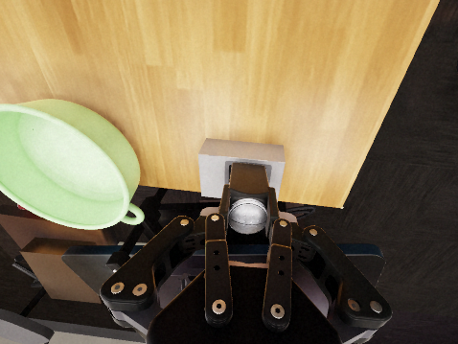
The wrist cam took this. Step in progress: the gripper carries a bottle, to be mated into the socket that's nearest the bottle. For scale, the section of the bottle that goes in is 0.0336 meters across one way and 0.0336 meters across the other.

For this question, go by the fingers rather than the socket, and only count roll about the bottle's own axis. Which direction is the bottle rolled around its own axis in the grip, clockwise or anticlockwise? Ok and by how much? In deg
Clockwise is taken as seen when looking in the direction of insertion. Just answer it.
Clockwise, 2°

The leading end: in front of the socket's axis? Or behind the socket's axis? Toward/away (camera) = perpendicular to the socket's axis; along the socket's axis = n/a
In front

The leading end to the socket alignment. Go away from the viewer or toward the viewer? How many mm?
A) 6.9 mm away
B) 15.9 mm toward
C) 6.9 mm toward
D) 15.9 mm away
A

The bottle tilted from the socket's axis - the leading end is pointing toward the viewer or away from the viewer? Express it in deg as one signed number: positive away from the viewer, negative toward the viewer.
8

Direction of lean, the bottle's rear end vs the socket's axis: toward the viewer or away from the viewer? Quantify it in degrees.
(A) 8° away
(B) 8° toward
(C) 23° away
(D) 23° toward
B

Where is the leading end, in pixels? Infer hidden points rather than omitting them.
(246, 178)

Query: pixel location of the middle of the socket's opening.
(247, 181)

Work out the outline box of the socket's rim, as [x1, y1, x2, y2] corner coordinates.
[228, 164, 267, 197]

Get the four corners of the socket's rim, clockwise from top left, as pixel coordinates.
(228, 164), (267, 168), (263, 197), (228, 193)

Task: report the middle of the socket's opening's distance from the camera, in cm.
23.0 cm

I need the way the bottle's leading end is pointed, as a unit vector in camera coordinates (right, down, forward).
[0.00, -0.49, 0.87]

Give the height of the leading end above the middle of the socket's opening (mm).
3.5 mm

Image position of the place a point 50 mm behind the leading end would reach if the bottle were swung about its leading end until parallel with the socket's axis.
(241, 213)

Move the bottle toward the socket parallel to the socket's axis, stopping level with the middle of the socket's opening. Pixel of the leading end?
(247, 176)
